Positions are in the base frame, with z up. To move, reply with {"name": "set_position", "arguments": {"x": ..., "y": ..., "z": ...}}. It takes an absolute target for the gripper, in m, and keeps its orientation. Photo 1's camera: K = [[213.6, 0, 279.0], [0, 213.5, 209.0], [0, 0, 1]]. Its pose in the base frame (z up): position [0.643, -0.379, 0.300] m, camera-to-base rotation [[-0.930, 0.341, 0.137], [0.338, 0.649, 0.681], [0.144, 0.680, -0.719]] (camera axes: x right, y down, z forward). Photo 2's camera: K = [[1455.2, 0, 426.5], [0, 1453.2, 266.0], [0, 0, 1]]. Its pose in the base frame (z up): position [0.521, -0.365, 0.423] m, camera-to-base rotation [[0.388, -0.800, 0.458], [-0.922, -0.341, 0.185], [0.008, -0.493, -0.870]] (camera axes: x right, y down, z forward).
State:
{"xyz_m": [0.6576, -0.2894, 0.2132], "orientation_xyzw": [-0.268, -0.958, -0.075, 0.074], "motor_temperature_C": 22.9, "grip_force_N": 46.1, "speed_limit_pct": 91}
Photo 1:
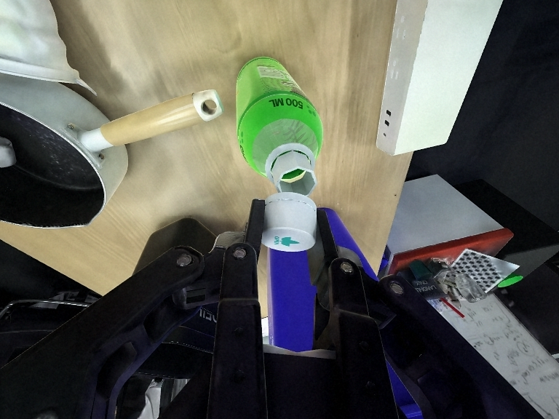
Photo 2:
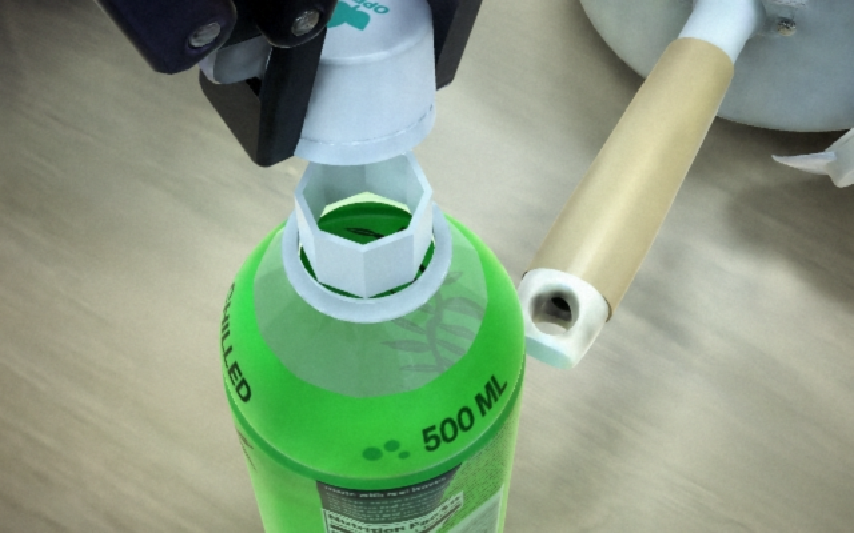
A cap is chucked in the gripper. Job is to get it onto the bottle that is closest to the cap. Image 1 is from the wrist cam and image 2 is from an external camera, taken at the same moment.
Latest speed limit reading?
91%
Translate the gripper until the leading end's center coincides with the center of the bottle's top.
{"name": "set_position", "arguments": {"x": 0.6498, "y": -0.2950, "z": 0.2035}}
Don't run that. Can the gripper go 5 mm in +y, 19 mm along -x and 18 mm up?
{"name": "set_position", "arguments": {"x": 0.6386, "y": -0.2844, "z": 0.2312}}
